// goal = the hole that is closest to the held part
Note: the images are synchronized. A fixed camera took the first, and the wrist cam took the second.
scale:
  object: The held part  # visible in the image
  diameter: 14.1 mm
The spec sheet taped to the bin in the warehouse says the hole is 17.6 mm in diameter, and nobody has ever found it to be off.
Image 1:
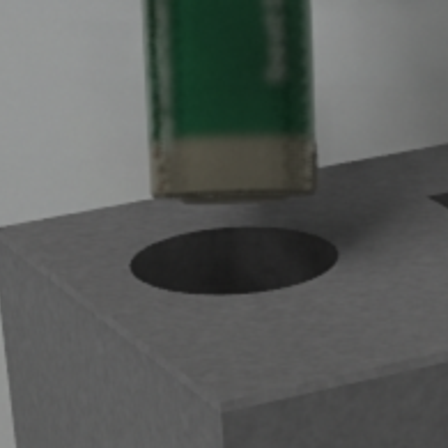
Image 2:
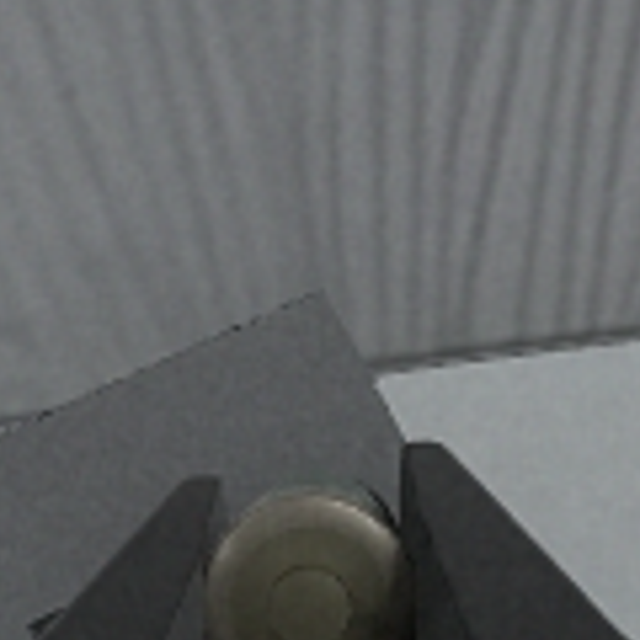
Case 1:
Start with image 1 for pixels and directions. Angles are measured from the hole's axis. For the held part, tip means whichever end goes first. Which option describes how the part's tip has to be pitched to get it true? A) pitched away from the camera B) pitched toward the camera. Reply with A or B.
A

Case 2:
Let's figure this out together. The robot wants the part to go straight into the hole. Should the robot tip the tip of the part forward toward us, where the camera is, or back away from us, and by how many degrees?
Back away from us, 19.5 degrees.
